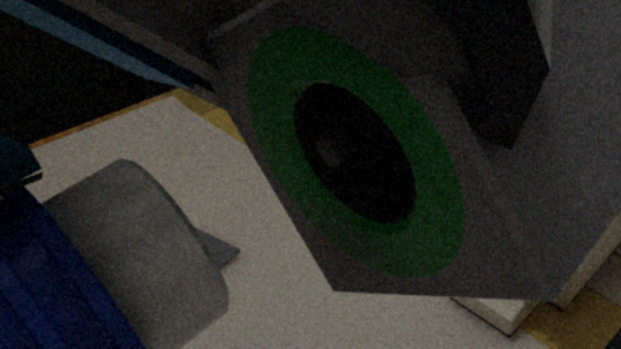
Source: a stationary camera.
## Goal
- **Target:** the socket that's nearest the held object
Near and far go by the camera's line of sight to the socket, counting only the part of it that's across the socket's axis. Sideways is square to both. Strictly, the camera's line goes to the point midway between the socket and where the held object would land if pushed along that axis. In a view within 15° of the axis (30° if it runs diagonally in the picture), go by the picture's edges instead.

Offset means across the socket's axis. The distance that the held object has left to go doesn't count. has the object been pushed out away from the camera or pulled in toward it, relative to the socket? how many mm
pushed out away from the camera, 3.5 mm
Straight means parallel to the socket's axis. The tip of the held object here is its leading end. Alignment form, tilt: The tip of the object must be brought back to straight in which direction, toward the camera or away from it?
The tip must be brought back 8° away from the camera.
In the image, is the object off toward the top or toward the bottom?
Top
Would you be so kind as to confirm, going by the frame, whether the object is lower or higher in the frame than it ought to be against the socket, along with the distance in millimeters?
Higher, 7.6 mm
